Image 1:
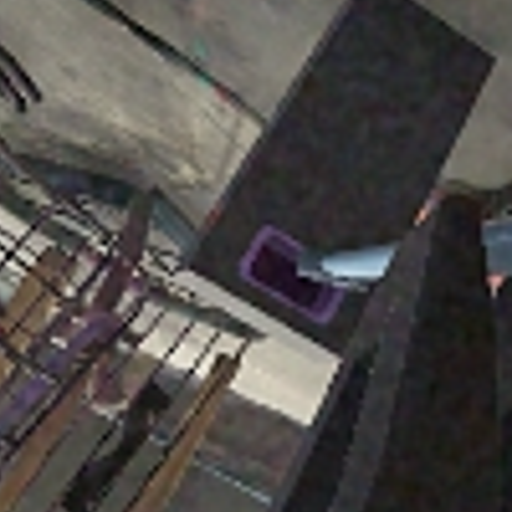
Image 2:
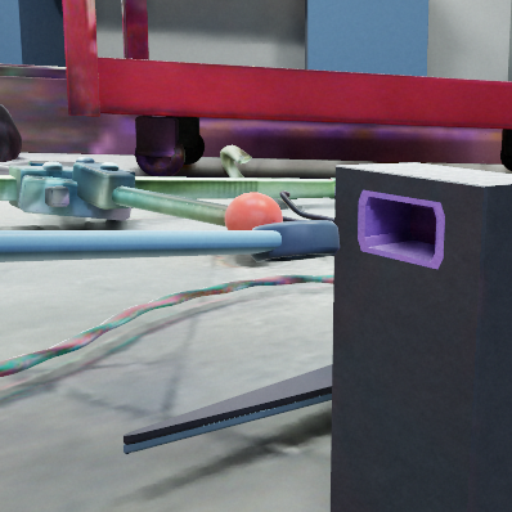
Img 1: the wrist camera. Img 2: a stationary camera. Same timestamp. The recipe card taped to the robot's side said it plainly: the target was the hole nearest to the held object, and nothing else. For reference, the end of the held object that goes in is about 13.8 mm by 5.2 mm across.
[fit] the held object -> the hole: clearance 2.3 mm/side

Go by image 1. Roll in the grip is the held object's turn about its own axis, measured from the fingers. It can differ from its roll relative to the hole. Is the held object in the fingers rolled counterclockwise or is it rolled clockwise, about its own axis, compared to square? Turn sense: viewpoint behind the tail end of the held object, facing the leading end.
counterclockwise
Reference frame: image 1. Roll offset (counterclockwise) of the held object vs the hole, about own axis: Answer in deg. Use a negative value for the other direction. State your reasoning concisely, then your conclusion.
Across its leading end, its midline runs from (323, 281) to (330, 254)
Matched to the hole, that would run from (320, 280) to (334, 256)
So it's rolled about 16° counterclockwise
=> +16
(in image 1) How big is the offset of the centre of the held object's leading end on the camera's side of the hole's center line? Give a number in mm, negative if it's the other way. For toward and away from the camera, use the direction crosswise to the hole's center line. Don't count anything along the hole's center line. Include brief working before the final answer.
Image 1: leading end at (327, 268), hole at (295, 275)
Image 2: leading end at (328, 241), hole at (398, 228)
Let g be the gap along the axis, d the offset away from image 1's camera, and s the offset downward in image 1
s ≈ 0.4 mm
In image 1 it looks 6.0 mm out along the axis: 0.28 g + 0.96 d = 6.0
In image 2 it looks 12.0 mm out along the axis: 0.72 g + 0.59 d + 0.36 s = 12.0
Solving: g = 14.9 mm, d = 1.9 mm
=> -1.9
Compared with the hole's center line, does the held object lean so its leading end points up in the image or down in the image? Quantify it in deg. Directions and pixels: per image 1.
up, 2°
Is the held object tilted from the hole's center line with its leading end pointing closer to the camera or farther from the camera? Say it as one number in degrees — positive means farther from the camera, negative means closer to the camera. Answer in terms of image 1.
+6
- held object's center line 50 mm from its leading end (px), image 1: (407, 260)
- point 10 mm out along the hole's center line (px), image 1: (310, 270)
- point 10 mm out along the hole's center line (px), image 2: (356, 233)
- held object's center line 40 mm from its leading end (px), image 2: (77, 245)
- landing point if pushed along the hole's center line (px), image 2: (392, 232)
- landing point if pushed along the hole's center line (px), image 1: (304, 274)
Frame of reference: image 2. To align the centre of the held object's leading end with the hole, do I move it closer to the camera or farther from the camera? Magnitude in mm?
closer, 1.8 mm
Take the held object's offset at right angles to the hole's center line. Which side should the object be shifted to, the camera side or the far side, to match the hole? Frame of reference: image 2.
The camera side, 1.8 mm.
